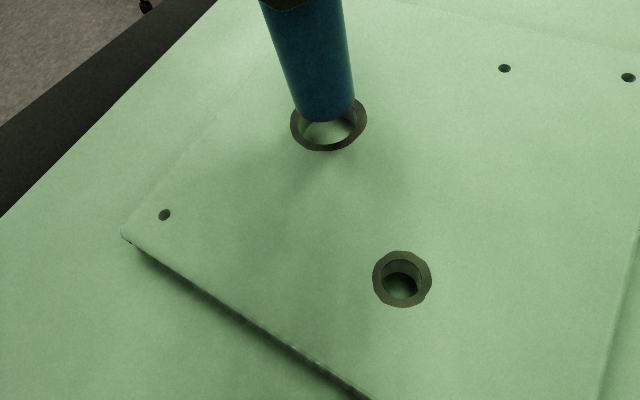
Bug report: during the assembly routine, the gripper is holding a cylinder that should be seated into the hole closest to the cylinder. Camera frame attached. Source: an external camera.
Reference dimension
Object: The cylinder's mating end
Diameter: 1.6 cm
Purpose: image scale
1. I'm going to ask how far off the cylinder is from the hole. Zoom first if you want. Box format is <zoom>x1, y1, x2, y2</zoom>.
<zoom>200, 0, 450, 250</zoom>
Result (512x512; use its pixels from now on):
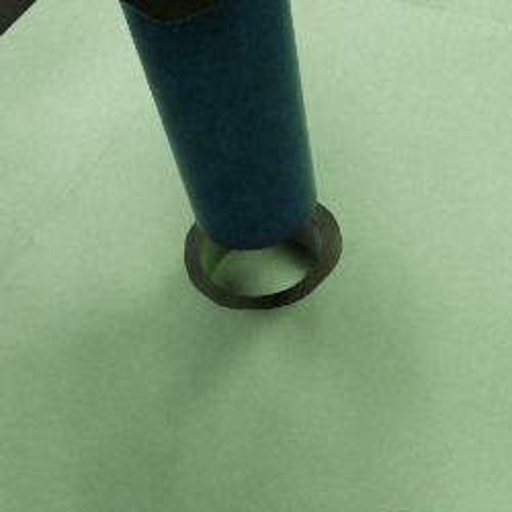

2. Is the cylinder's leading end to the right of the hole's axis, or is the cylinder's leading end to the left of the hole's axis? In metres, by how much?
0.0005 m right

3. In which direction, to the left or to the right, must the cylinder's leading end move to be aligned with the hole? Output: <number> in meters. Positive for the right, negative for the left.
-0.0005

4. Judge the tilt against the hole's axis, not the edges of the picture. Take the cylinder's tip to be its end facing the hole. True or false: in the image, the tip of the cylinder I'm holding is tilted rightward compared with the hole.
True

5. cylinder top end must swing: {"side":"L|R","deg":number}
{"side":"R","deg":2}

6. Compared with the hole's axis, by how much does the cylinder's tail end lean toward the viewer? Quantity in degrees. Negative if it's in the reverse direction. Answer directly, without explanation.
-1
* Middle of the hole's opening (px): (260, 245)
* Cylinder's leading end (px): (255, 204)
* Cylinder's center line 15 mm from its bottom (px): (233, 109)
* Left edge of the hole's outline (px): (199, 258)
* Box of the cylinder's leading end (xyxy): [195, 159, 317, 253]
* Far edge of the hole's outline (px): (251, 200)
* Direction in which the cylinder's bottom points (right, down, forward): [0.18, 0.47, 0.86]
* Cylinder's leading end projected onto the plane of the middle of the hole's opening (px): (263, 247)
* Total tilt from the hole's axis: 2°
